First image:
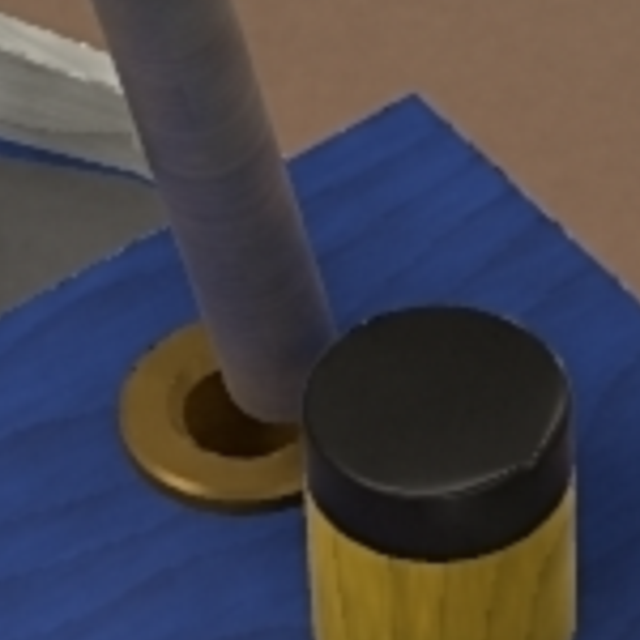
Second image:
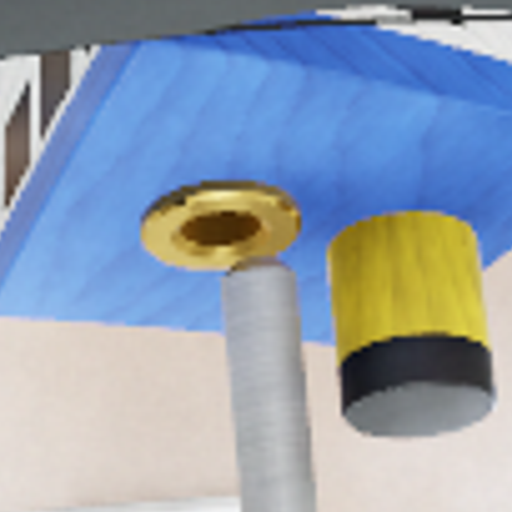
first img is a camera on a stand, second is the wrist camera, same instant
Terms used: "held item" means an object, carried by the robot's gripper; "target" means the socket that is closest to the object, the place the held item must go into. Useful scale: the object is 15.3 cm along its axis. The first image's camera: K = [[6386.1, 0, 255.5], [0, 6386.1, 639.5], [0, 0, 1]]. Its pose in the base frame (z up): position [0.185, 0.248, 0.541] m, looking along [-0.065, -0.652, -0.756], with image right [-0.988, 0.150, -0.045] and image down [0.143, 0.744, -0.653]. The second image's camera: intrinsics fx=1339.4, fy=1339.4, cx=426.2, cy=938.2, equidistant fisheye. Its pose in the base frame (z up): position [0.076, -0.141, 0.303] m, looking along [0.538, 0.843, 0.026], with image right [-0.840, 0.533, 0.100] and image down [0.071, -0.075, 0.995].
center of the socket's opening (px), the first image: [245, 400]
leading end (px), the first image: [289, 382]
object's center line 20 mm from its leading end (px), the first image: [239, 231]
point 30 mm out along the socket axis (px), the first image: [223, 75]
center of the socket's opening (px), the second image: [221, 235]
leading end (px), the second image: [256, 260]
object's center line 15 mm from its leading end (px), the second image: [269, 397]
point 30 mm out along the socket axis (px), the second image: [239, 496]
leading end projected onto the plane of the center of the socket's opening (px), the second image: [254, 232]
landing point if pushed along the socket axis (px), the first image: [291, 418]
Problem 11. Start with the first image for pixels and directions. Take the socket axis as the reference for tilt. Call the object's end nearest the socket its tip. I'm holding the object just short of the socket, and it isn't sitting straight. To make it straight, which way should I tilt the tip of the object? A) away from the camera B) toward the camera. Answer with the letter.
B
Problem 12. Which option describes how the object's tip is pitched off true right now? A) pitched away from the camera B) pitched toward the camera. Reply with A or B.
A
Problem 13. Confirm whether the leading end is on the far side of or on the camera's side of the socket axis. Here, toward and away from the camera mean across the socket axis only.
camera's side
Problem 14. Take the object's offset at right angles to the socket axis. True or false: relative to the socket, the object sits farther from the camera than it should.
False
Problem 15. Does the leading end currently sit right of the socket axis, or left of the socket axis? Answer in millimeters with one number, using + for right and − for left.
3.0
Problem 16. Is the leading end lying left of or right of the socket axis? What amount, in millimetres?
3.0 mm right
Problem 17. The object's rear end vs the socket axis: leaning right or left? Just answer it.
left
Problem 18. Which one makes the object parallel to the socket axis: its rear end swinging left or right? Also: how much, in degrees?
8 degrees right
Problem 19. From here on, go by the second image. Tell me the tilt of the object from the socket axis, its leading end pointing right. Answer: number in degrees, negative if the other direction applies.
-1
